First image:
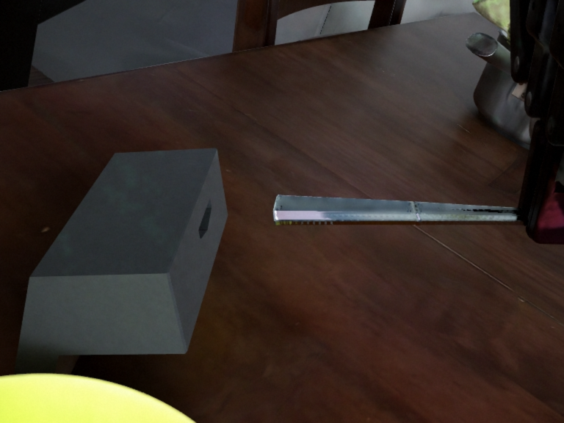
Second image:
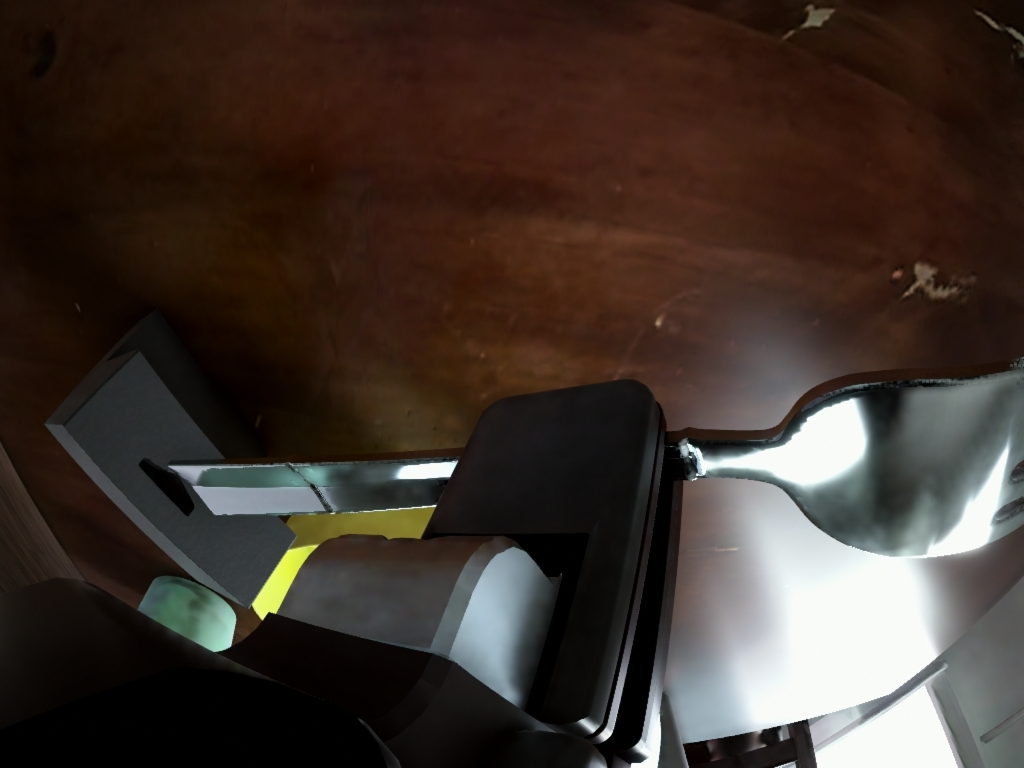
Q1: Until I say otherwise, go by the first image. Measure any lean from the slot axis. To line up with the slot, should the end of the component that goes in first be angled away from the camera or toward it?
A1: away

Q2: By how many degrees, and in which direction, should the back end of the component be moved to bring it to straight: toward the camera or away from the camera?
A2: 5°, toward the camera

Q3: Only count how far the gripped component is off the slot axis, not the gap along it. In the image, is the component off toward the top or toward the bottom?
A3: Top

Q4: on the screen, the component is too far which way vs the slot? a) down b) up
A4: b

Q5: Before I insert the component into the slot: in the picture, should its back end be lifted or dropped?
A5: Lifted

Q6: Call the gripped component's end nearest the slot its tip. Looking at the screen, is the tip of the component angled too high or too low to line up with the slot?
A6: Too high

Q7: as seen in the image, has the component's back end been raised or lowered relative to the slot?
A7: it's been lowered.

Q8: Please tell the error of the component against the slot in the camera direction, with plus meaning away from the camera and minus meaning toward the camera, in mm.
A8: +2 mm

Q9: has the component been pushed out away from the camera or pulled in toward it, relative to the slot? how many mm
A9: pushed out away from the camera, 2 mm

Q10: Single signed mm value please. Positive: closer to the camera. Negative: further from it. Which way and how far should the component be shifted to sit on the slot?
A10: 2
